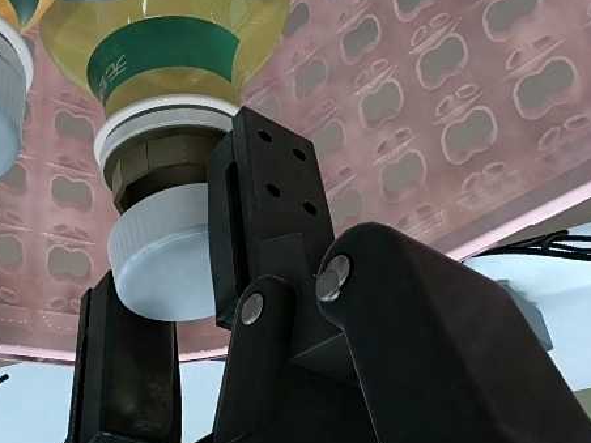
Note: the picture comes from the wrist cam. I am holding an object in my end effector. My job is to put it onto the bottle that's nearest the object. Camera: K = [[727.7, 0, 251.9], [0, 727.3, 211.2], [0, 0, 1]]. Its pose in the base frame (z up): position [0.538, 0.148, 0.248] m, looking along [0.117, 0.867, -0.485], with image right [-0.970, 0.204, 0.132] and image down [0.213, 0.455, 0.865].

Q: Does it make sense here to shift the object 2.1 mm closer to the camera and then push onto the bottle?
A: Not yet. Tilt the object's rear end 6° left and 9° farther from the camera, pivoting on its leading end. Then make that move, and guide it straight on.
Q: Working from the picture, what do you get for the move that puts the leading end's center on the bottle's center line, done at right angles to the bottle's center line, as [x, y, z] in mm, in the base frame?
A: [0.0, -2.1, 0.0]
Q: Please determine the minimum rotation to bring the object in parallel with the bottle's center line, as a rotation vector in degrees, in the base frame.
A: [-7, 8, 0]
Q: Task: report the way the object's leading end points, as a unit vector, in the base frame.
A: [0.15, 0.12, -0.98]
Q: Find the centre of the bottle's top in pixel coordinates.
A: x=182, y=201
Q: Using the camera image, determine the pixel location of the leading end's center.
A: x=187, y=236
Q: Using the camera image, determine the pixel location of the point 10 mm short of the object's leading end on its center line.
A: x=196, y=269
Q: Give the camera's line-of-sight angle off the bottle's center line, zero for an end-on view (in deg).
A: 60°
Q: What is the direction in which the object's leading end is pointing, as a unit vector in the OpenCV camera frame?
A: [-0.25, -0.76, 0.60]
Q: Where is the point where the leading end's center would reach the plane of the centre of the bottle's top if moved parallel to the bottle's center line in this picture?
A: x=184, y=205
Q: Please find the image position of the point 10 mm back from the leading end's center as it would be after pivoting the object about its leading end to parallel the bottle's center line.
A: x=191, y=273
